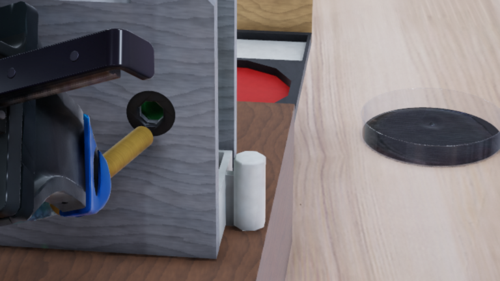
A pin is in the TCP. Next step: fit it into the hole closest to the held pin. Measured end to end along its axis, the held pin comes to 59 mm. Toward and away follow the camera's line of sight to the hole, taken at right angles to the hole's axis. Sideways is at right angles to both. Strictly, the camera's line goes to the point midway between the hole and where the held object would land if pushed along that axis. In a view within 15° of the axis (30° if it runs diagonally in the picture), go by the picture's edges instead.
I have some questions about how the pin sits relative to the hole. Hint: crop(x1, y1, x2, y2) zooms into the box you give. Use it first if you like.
crop(100, 70, 220, 190)
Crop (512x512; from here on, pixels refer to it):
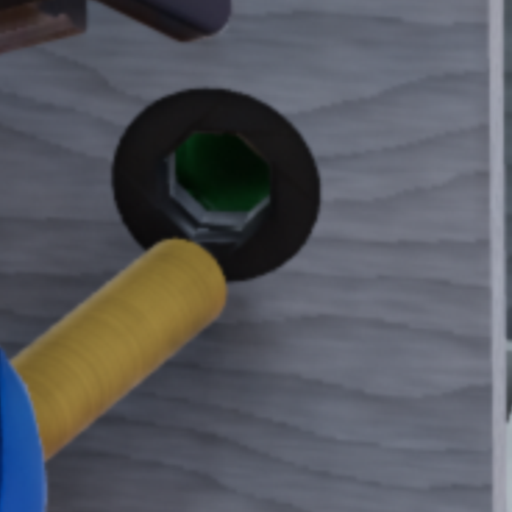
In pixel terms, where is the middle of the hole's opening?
(217, 185)
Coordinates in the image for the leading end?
(186, 280)
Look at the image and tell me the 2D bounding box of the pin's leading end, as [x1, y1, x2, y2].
[144, 236, 229, 324]
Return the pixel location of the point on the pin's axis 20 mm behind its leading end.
(74, 372)
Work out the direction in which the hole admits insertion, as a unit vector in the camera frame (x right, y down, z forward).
[0.14, -0.42, 0.90]
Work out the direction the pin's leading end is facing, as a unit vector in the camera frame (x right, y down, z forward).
[0.38, -0.37, 0.84]
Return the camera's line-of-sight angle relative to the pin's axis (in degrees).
36°
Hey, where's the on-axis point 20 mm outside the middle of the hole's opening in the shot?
(166, 284)
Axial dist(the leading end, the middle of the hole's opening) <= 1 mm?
No
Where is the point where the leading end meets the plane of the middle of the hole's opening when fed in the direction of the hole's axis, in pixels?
(210, 234)
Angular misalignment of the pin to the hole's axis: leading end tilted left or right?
Right
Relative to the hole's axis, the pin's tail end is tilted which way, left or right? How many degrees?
Left, 14°
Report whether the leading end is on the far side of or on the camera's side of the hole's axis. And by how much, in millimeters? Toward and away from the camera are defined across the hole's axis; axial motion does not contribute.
Far side, 4.5 mm
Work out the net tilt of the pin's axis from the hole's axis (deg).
15°
